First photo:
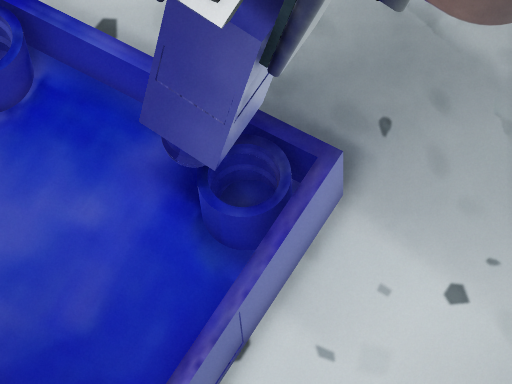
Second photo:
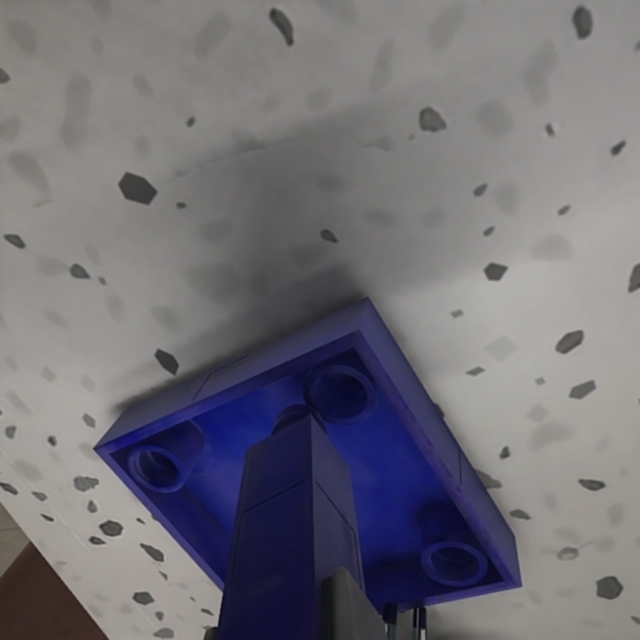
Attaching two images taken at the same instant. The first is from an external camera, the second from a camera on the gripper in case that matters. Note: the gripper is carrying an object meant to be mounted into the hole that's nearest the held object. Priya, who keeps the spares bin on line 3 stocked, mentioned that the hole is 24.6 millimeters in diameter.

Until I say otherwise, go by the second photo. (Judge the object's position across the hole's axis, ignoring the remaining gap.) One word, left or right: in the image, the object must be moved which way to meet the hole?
right

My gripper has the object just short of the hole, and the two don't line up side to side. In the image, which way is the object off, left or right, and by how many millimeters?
Left, 13 mm

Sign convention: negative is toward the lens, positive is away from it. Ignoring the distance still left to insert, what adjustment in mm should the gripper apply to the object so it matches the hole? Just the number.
-15

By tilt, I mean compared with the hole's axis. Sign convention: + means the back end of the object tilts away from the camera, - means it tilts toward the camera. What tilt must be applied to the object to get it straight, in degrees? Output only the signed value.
+9

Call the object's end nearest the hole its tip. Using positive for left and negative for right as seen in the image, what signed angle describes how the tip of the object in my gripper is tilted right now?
11°

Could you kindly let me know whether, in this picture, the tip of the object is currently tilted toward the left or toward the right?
The tip is tilted toward the left.
